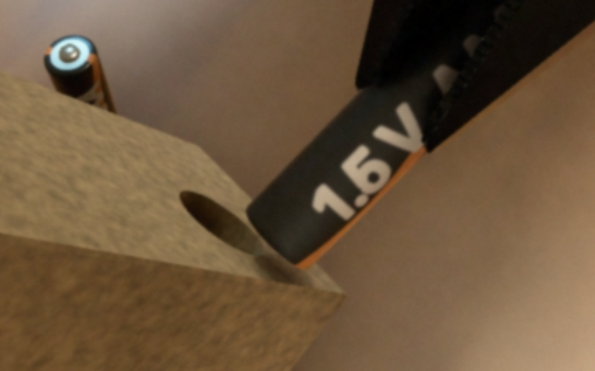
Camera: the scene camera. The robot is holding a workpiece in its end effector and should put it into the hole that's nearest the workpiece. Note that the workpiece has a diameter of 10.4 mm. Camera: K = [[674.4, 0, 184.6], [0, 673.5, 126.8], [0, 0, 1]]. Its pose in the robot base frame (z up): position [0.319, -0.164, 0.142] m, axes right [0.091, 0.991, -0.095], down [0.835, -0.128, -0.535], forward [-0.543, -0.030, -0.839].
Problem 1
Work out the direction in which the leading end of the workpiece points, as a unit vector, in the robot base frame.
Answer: [0.46, -0.76, -0.46]

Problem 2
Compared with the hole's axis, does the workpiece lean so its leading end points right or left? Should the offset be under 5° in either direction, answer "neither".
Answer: Left

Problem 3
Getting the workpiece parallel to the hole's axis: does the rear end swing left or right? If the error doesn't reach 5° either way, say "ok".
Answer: Left

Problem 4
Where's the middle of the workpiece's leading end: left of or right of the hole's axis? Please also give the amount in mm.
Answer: Right, 6.5 mm

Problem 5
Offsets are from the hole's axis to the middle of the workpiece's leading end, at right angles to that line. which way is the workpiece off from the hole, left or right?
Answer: right

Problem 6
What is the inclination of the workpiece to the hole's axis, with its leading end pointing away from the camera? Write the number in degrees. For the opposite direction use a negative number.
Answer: -3.8

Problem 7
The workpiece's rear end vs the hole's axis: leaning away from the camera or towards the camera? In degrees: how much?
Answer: Away, 3.8°

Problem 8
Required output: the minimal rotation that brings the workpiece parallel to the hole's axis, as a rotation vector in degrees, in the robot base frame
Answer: [7, 1, 5]

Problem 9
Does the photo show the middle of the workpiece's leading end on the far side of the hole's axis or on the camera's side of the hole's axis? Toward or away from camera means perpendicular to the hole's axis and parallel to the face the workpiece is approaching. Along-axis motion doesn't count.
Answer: Camera's side

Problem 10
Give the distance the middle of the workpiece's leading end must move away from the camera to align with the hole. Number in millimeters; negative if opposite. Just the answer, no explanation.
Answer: +3.8

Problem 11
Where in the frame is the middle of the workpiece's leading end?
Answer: [272, 241]

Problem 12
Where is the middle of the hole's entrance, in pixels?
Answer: [221, 221]

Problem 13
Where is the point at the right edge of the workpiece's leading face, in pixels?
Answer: [304, 272]

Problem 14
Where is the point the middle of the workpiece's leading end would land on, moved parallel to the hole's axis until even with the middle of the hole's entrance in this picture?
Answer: [258, 260]

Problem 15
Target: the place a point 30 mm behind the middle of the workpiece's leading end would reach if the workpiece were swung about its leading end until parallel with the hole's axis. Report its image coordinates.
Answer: [427, 34]

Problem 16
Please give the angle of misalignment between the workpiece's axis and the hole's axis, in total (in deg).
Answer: 8.8°
